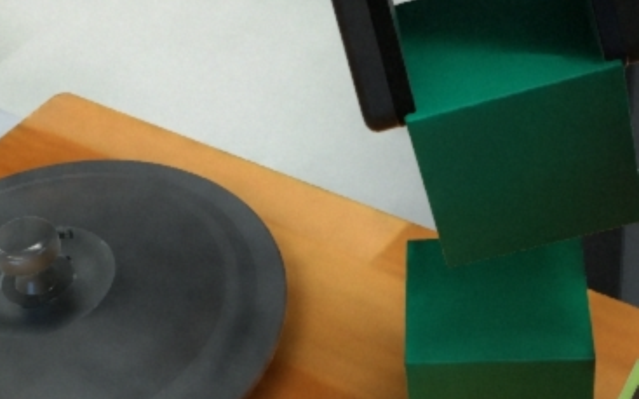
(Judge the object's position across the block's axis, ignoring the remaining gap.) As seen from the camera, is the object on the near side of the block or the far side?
far
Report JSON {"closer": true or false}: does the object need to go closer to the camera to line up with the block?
{"closer": true}
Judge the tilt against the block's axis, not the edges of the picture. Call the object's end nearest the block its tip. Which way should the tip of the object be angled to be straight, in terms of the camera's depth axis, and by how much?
Toward the camera, 2°
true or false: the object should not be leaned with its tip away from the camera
true
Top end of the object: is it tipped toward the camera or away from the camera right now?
toward
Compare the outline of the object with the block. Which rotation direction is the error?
Counterclockwise
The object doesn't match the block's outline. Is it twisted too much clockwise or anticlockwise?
anticlockwise
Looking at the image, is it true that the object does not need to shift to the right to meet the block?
Yes
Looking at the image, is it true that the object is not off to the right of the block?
No
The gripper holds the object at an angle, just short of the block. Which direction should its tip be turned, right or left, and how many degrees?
Left, 9 degrees
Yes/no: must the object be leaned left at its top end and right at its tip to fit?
no
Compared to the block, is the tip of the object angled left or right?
Right.
